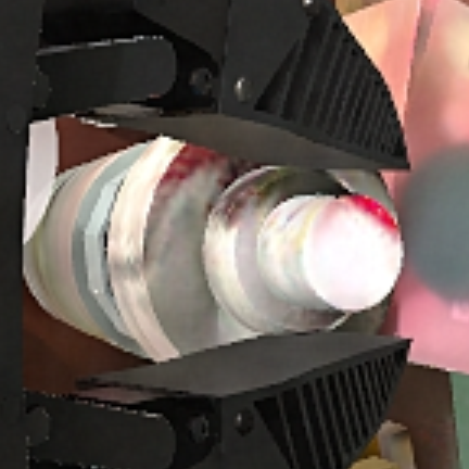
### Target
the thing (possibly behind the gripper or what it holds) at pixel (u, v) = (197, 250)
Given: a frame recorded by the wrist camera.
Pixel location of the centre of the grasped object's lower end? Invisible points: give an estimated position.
(238, 250)

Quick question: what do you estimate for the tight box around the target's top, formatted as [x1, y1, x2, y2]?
[98, 144, 291, 357]

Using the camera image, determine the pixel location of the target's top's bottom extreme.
(196, 357)

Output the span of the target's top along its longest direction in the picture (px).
213 px

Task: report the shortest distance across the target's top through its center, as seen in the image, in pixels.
191 px

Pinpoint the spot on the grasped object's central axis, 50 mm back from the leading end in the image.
(341, 252)

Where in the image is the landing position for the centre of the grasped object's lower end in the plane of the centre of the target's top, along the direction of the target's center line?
(185, 248)

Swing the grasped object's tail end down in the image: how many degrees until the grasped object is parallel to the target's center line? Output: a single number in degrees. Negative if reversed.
0

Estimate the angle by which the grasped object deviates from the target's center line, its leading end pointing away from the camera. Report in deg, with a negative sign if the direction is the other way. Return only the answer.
-2

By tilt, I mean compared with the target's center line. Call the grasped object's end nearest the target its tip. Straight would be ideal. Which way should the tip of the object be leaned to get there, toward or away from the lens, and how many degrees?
Away from the lens, 2°

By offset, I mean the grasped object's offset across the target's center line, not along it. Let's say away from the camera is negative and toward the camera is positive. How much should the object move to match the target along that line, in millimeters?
-3.6 mm

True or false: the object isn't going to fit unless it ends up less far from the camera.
False

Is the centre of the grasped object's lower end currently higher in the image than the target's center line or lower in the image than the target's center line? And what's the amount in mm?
Higher, 0.5 mm

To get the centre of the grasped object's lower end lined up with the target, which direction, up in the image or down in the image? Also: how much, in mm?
Down, 0.5 mm
